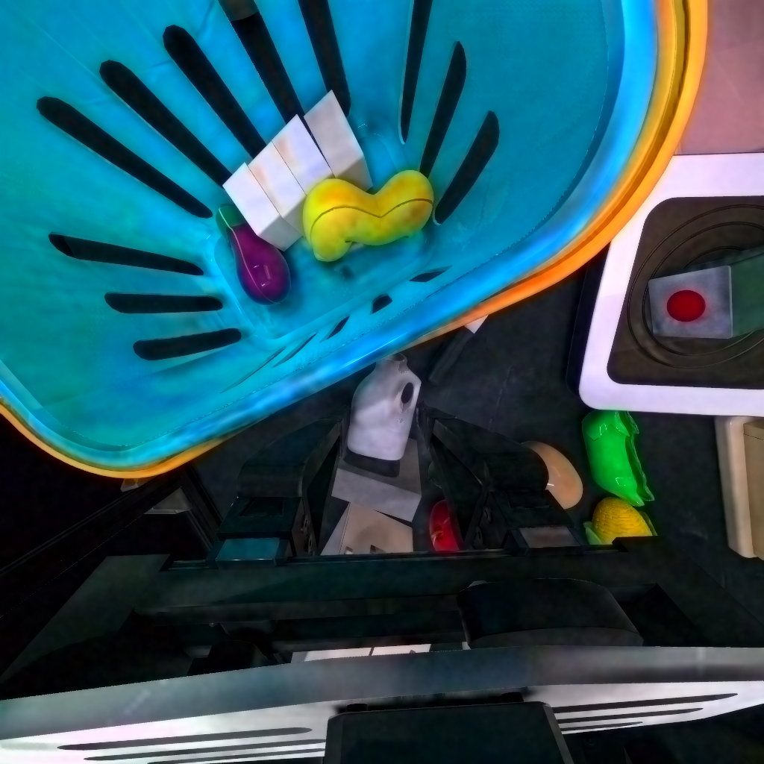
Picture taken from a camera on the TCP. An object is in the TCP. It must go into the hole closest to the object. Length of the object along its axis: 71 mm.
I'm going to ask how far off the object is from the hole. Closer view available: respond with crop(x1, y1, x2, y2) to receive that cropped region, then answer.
crop(270, 320, 460, 510)
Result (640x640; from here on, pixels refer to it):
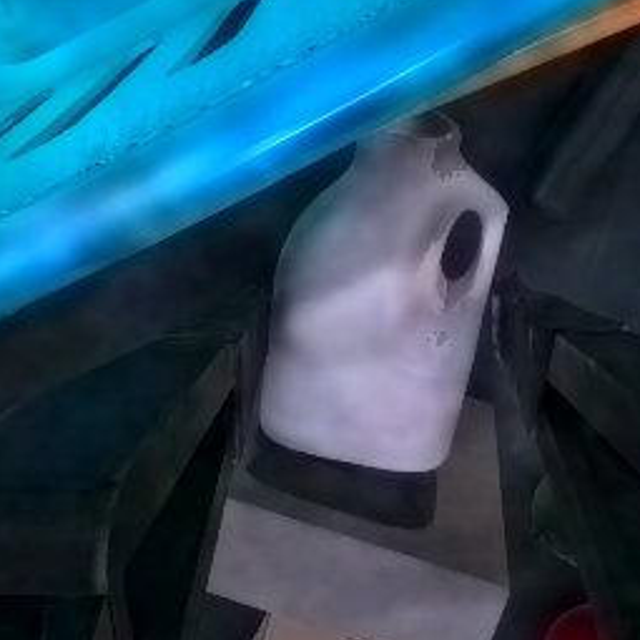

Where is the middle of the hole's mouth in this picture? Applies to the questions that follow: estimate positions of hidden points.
[343, 466]

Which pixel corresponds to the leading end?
[356, 417]

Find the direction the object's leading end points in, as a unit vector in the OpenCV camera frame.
[-0.15, 0.88, 0.46]

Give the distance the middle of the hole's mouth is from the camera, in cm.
18.1 cm

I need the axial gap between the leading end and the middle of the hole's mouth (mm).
13 mm

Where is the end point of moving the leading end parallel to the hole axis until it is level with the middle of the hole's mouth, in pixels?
[341, 465]

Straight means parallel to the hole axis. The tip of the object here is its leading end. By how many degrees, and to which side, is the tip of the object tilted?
5° to the right

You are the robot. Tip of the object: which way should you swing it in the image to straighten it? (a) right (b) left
b

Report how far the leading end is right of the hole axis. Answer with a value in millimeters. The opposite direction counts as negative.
0

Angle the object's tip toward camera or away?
toward
